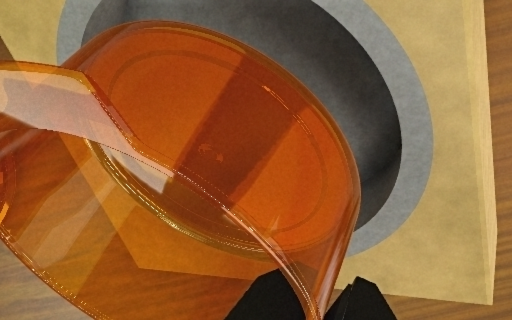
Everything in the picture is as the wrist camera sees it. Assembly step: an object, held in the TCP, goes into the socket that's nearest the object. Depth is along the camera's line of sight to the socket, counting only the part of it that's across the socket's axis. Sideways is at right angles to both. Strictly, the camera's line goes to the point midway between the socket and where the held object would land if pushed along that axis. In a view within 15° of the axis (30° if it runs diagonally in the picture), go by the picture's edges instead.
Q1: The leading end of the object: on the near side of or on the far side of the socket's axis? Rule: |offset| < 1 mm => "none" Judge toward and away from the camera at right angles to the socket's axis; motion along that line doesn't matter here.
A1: far side
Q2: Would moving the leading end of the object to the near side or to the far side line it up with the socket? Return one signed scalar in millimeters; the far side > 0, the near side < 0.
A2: -5.8
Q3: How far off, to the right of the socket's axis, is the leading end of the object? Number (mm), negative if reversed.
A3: -0.4
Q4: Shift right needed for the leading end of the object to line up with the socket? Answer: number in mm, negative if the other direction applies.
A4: 0.4
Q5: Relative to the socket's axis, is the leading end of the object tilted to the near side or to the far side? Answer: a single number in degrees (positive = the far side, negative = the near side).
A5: -6
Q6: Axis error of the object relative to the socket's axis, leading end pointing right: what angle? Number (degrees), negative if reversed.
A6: 0
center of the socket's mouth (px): (228, 130)
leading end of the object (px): (212, 152)
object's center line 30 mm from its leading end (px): (153, 241)
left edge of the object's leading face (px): (82, 67)
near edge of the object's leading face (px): (275, 55)
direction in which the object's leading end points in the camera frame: [0.39, -0.68, 0.62]
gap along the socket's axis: 4.2 mm
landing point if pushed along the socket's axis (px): (218, 142)
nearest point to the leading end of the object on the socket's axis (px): (222, 140)
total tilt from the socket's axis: 6°
